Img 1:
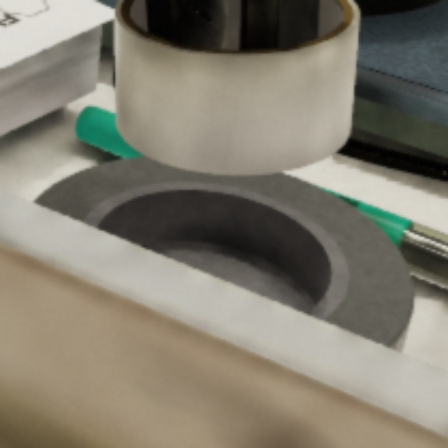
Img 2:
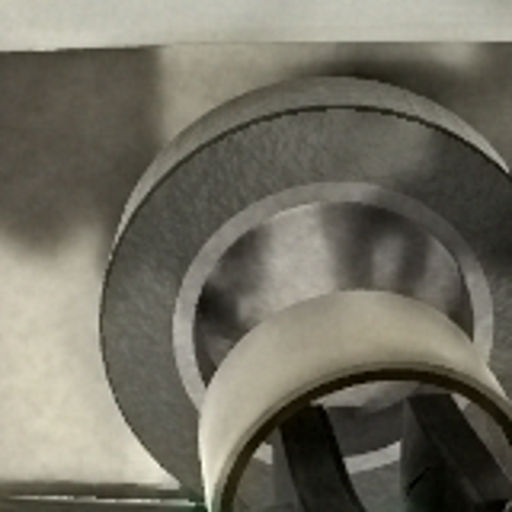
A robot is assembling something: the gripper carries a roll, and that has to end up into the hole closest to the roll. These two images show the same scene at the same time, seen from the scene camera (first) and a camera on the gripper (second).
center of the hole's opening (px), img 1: (210, 253)
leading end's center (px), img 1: (231, 119)
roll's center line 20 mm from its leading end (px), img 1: (234, 24)
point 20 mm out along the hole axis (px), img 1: (223, 170)
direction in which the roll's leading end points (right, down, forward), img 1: [0.05, 0.90, 0.43]
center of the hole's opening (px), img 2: (334, 336)
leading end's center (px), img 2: (348, 429)
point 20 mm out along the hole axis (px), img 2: (342, 390)
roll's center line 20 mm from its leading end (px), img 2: (374, 501)
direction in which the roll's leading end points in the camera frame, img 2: [-0.02, -0.39, 0.92]
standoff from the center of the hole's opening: 31 mm
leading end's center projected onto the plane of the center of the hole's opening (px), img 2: (335, 339)
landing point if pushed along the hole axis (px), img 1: (211, 251)
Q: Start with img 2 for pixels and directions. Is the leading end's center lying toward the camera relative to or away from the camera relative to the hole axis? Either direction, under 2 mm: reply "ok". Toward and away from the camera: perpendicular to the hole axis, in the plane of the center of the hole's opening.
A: ok
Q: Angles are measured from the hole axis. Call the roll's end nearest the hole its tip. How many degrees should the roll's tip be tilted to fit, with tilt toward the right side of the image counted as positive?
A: 6°
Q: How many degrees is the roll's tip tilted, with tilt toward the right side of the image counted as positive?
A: -6°
